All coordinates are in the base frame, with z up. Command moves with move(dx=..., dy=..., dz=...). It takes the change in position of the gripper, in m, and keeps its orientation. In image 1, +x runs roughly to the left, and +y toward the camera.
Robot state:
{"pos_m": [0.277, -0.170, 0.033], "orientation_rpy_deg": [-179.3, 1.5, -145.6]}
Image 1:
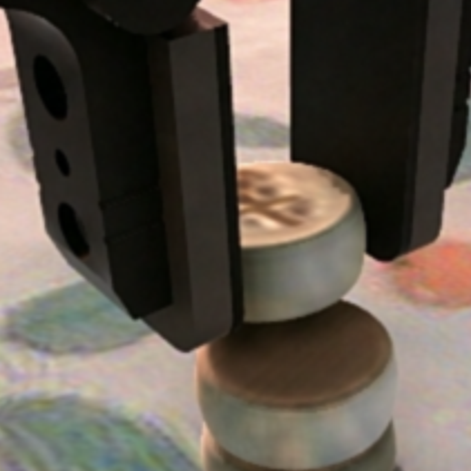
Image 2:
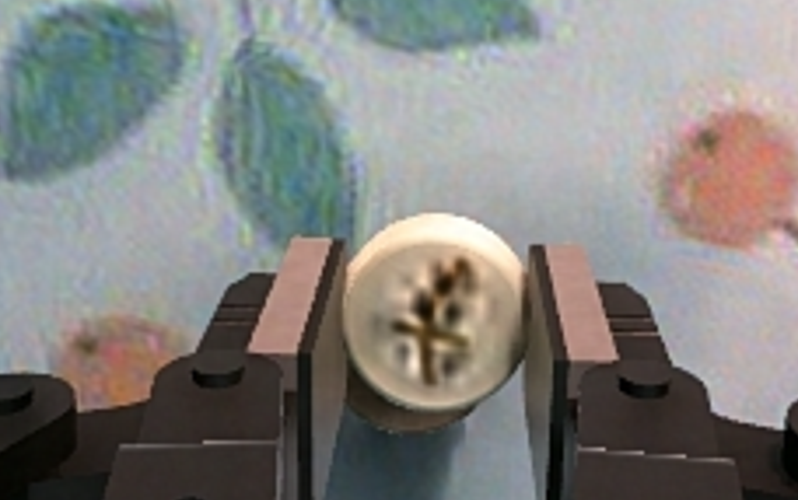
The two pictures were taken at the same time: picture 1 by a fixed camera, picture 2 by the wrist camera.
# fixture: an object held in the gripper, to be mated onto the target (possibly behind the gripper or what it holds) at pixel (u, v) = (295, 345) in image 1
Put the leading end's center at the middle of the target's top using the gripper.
move(dx=-0.003, dy=0.011, dz=-0.003)
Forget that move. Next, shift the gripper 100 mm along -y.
move(dx=0.000, dy=-0.100, dz=0.000)
